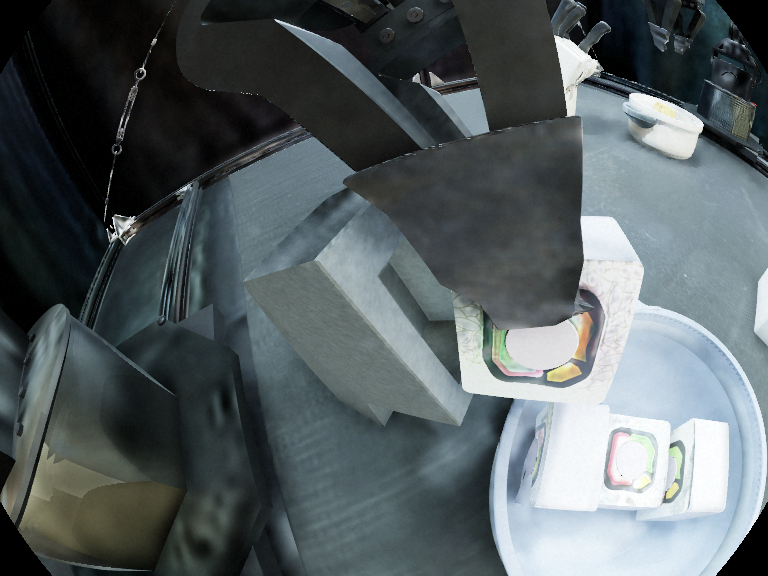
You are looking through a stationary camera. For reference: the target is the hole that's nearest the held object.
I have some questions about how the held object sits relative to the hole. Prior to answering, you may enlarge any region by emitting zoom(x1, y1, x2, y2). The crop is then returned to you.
zoom(350, 100, 700, 450)
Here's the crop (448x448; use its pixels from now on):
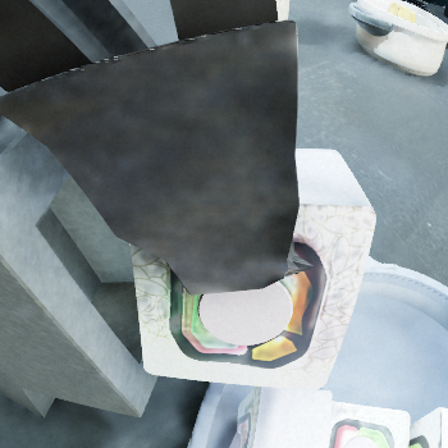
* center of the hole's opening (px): (120, 259)
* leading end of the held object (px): (150, 265)
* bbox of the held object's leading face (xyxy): [123, 150, 165, 373]
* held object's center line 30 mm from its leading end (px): (306, 273)
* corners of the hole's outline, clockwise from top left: (94, 141), (172, 279), (138, 366), (33, 226)
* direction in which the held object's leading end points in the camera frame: [-0.88, -0.03, 0.48]
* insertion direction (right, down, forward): [-0.70, 0.08, 0.71]
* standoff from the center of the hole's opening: 6.4 mm
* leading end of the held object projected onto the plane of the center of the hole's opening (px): (122, 266)
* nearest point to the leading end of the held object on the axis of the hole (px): (147, 257)
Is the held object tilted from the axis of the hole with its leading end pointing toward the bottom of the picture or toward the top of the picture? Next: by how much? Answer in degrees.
up, 6.1 deg
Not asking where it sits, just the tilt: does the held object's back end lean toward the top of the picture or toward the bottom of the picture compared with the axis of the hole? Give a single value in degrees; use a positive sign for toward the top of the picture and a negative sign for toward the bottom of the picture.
-6.1
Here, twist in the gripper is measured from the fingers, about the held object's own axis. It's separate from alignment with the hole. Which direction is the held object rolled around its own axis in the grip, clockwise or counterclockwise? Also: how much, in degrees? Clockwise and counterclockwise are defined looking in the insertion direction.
counterclockwise, 10.3 deg
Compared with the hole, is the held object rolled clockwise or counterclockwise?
clockwise
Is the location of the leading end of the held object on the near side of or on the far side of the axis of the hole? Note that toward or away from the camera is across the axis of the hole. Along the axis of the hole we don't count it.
far side
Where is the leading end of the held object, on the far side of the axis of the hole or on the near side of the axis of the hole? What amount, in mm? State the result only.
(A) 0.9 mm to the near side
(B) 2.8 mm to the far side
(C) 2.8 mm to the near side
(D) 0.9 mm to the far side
D
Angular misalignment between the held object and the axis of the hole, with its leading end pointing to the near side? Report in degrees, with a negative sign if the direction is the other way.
16.9
